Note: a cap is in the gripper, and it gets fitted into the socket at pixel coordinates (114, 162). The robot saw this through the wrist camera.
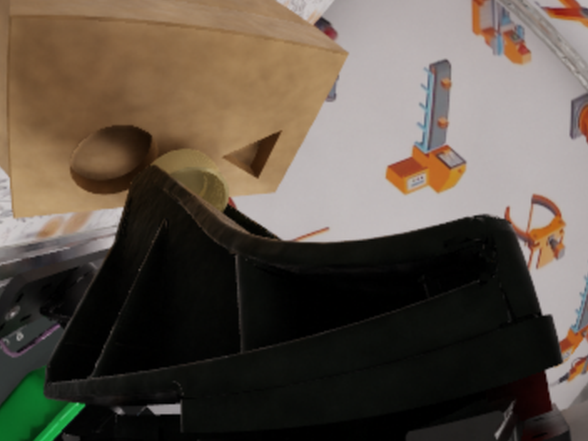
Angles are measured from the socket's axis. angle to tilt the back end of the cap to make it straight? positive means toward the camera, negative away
-11.7°

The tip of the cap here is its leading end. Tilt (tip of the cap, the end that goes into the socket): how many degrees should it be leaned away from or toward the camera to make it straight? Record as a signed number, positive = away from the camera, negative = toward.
-11.7°

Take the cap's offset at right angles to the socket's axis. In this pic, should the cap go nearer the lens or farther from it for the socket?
Nearer

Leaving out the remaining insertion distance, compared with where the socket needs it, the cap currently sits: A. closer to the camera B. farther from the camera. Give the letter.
B
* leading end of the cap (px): [178, 181]
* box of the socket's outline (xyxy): [69, 125, 157, 194]
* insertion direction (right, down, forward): [-0.39, -0.72, 0.58]
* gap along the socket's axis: 4.9 mm
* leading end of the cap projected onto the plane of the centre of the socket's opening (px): [174, 172]
